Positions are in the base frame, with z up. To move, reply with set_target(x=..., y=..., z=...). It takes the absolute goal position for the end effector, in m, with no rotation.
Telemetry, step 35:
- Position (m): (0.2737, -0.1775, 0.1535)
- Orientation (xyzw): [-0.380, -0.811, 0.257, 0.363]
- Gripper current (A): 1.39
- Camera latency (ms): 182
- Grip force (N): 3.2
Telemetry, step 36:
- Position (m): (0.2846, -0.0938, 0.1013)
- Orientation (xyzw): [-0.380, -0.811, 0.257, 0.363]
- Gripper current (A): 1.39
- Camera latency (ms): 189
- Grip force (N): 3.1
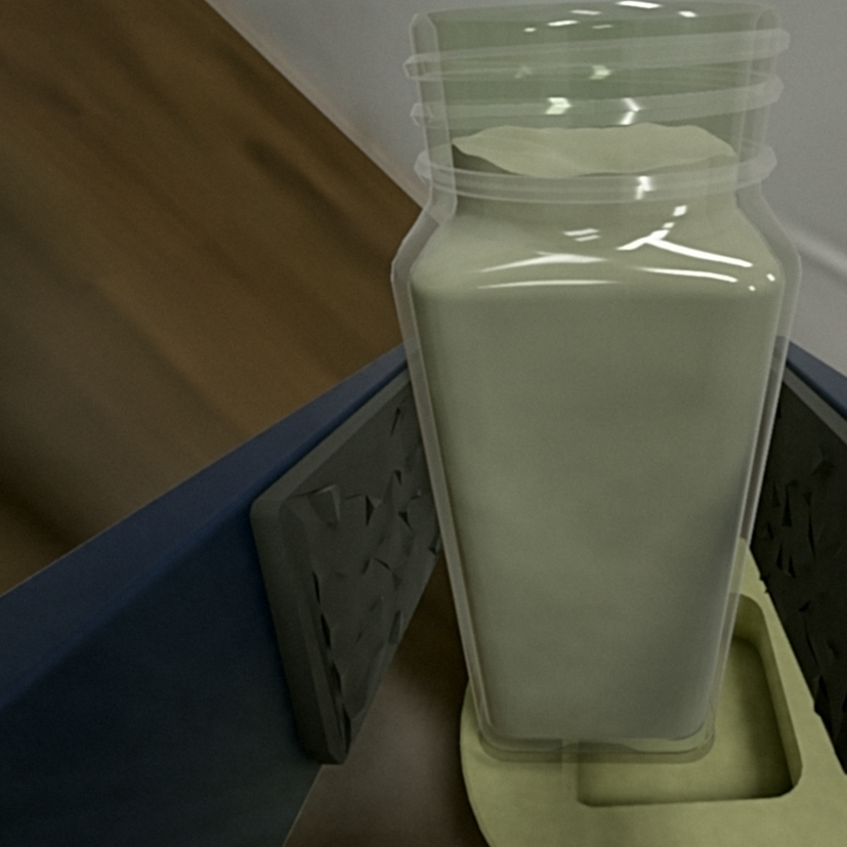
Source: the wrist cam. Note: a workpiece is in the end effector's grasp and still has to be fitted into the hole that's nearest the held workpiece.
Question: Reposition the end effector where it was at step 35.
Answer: set_target(x=0.2737, y=-0.1775, z=0.1535)
